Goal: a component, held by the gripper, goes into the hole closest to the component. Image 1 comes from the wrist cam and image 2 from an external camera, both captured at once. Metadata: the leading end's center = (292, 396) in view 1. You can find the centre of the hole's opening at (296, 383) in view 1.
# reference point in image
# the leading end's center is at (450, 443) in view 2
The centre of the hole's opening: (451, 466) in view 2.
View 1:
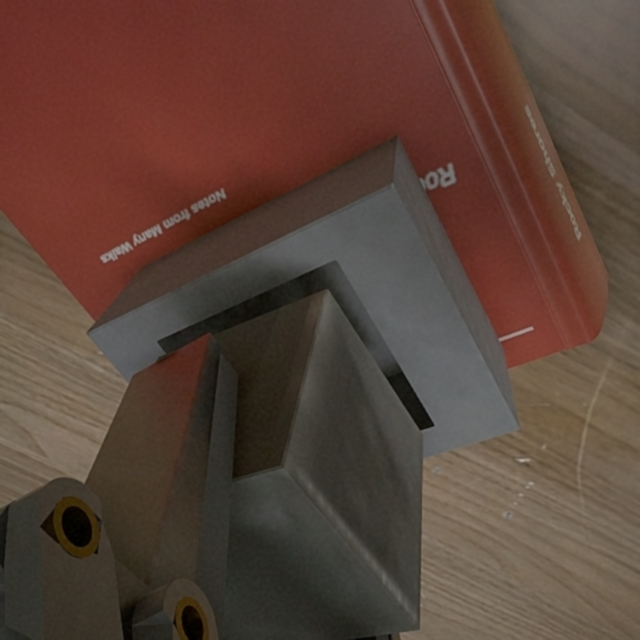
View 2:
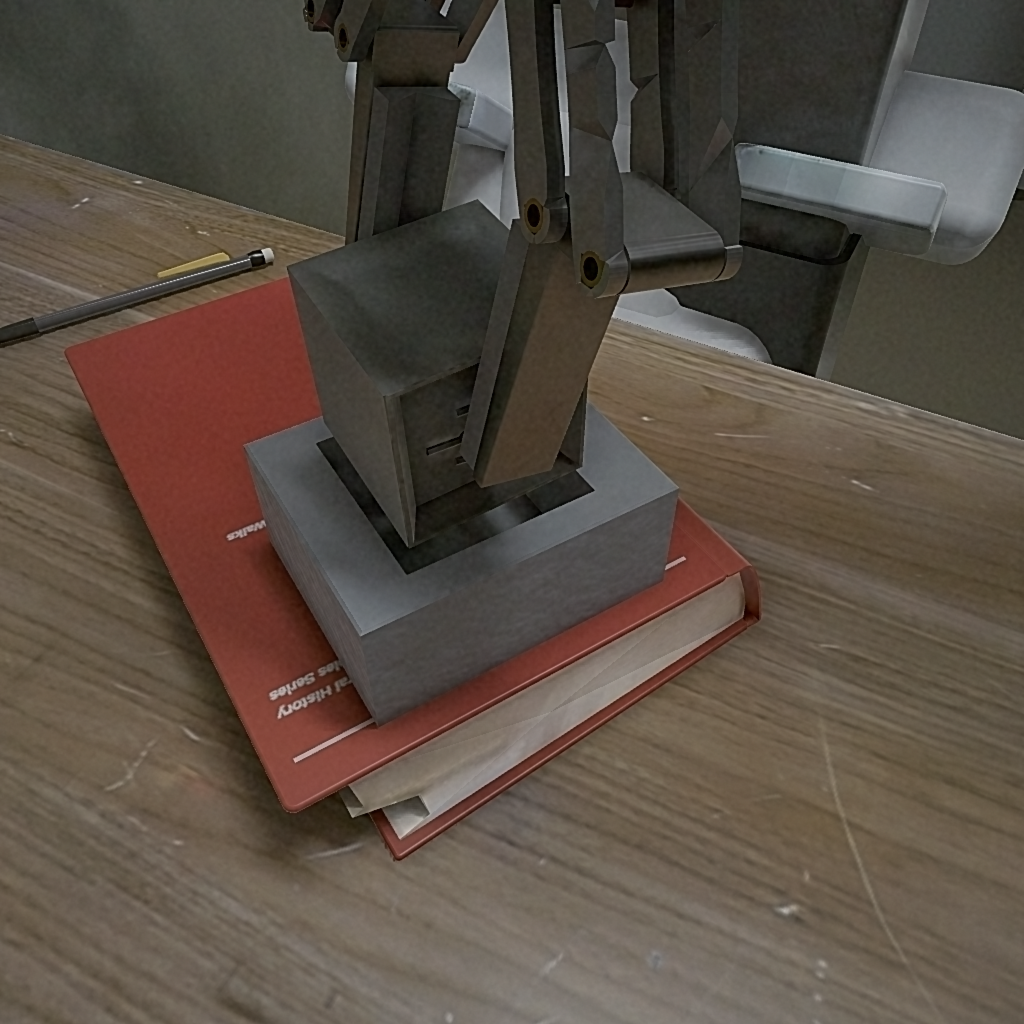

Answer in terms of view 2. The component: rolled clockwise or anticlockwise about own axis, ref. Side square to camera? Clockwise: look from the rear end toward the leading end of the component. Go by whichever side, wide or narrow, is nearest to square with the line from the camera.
anticlockwise

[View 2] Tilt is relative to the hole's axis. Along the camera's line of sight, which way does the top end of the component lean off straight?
Toward the camera

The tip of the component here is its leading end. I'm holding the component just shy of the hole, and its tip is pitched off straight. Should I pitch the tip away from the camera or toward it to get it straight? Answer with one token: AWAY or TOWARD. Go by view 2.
TOWARD

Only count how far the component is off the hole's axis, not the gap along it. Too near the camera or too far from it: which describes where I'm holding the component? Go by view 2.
Too far from it.

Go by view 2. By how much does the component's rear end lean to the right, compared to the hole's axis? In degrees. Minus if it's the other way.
-1

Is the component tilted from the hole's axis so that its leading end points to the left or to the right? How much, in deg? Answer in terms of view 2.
right, 1°
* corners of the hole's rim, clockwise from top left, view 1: (156, 341), (335, 259), (435, 426), (266, 479)
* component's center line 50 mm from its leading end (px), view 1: (248, 561)
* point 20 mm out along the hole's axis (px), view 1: (283, 431)
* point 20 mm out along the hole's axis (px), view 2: (447, 412)
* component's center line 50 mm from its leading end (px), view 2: (436, 301)
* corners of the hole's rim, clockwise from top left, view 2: (315, 443), (488, 377), (595, 490), (406, 575)
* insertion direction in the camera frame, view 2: [0.00, 0.69, 0.72]
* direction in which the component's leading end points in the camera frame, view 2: [0.02, 0.63, 0.78]
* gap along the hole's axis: 8 mm
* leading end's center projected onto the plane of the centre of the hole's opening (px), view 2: (451, 463)
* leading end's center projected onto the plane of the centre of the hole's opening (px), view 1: (296, 380)
